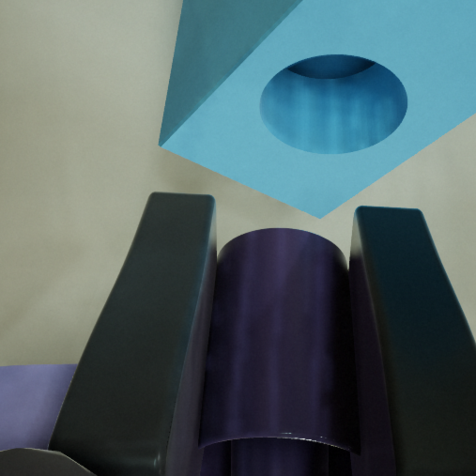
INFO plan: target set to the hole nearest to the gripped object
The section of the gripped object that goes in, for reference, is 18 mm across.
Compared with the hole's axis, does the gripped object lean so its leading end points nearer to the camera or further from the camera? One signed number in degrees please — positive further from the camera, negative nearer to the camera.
2
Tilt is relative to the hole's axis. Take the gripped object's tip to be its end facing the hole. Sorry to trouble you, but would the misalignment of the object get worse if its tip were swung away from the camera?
Yes
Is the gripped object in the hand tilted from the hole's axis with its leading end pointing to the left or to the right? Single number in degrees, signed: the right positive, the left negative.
0
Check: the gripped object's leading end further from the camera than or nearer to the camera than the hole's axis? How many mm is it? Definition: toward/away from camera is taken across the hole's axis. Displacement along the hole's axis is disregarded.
Nearer, 3 mm
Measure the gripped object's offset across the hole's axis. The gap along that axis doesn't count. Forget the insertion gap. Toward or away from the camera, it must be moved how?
Away from the camera
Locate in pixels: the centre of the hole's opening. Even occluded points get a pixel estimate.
[332, 108]
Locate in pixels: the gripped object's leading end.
[281, 263]
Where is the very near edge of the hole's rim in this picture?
[333, 54]
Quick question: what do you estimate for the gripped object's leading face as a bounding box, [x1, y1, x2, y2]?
[216, 225, 347, 295]
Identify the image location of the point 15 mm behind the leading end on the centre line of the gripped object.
[280, 388]
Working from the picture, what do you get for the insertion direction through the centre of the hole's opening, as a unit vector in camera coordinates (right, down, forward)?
[0.07, -0.74, 0.67]
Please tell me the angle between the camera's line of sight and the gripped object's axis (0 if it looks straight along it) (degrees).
58 deg
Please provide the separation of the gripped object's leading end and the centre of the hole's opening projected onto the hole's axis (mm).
28 mm
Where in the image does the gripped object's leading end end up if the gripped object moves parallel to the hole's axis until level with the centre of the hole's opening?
[283, 95]
